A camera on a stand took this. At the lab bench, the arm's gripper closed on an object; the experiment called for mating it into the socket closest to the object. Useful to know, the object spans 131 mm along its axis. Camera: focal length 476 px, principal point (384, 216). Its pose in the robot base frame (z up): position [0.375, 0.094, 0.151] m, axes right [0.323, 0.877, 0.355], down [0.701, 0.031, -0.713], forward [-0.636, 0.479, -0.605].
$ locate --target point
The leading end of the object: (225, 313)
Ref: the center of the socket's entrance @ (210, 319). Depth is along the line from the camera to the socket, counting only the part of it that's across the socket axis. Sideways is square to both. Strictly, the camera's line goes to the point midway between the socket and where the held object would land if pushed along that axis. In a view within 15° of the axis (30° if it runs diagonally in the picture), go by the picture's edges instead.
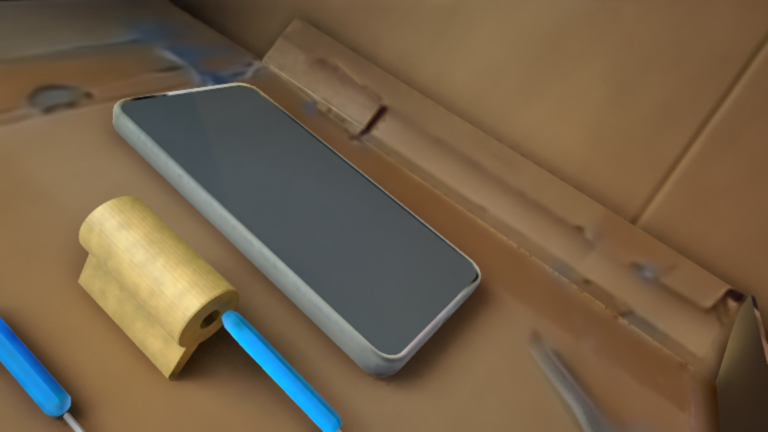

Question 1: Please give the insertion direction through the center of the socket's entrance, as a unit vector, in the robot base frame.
[-0.83, -0.56, 0.00]
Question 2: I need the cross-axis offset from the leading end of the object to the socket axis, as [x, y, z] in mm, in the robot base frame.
[2.2, -3.3, -0.5]
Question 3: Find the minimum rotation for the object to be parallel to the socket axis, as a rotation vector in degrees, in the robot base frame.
[3, -4, -1]
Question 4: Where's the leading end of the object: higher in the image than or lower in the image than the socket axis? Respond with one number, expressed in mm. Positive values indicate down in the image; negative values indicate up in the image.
-3.7
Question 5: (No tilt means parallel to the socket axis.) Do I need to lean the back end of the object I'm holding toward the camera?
Yes.
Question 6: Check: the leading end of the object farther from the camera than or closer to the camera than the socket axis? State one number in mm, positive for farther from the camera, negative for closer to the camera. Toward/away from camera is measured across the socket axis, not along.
1.5
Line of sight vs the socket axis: 68°
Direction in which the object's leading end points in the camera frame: [-0.73, -0.65, 0.20]
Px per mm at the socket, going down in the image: 3.8
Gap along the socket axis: 1.4 mm
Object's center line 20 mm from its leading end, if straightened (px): (274, 361)
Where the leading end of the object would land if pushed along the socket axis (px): (222, 310)
